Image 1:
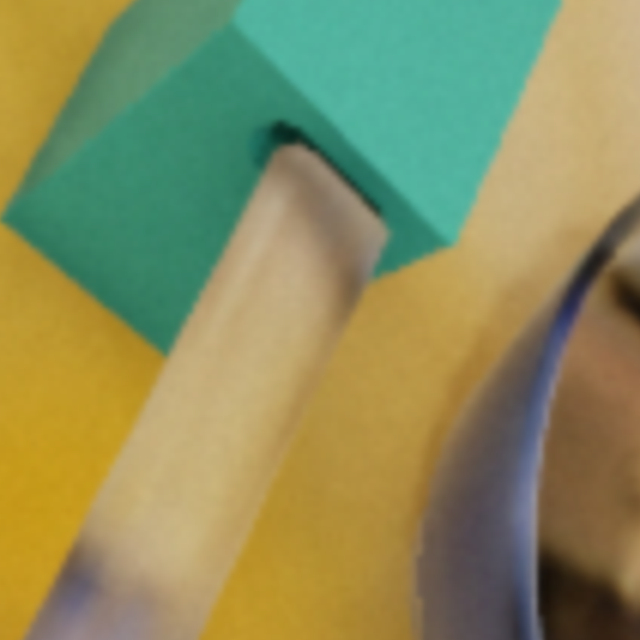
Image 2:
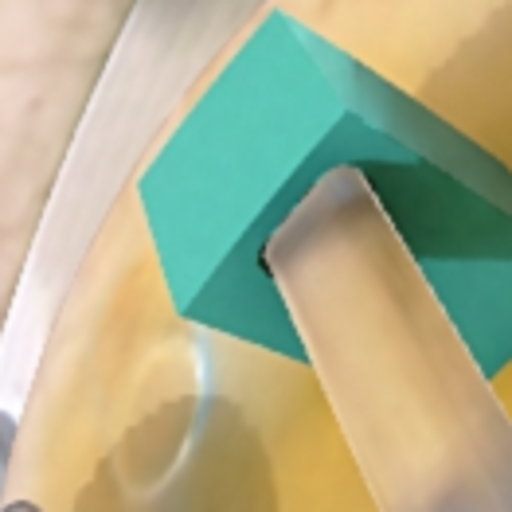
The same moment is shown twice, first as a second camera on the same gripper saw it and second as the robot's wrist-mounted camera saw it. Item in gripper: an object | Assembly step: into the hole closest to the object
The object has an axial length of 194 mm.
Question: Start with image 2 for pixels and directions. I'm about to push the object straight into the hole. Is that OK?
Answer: No. Move the object 0.3 cm further from the camera. Then guide it straight in.
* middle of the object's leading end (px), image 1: (330, 199)
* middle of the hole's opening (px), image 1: (316, 185)
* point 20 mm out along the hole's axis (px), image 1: (252, 316)
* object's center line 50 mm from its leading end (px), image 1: (157, 548)
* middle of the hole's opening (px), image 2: (314, 223)
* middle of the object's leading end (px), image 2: (313, 216)
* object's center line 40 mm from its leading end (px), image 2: (411, 404)
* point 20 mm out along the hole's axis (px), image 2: (357, 304)
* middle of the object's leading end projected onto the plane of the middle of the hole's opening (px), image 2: (310, 210)
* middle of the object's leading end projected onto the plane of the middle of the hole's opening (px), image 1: (336, 186)
